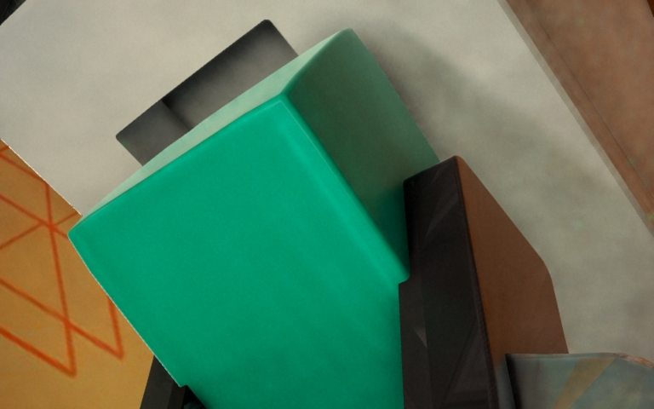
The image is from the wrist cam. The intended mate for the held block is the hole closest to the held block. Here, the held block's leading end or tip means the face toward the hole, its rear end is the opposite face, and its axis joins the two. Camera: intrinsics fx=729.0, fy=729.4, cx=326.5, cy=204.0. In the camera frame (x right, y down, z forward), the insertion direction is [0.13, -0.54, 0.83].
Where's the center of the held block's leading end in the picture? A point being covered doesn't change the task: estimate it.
[386, 271]
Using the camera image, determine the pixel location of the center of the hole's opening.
[319, 231]
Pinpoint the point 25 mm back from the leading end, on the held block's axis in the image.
[345, 390]
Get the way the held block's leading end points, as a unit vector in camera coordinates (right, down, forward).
[0.24, -0.41, 0.88]
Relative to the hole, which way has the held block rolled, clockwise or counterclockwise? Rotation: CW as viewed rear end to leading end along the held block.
clockwise
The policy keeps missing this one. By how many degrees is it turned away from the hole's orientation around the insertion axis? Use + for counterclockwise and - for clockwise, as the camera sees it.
-2°
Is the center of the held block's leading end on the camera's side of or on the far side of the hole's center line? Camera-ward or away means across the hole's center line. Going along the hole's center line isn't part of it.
camera's side
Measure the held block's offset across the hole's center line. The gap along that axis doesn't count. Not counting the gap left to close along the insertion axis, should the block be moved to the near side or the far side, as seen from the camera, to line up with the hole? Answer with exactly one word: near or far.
far
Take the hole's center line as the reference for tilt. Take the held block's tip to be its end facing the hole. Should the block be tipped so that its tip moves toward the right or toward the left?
Its tip should move toward the left.
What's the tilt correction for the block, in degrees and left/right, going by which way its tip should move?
8° left
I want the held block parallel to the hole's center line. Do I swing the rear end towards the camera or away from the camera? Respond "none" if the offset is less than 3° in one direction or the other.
away
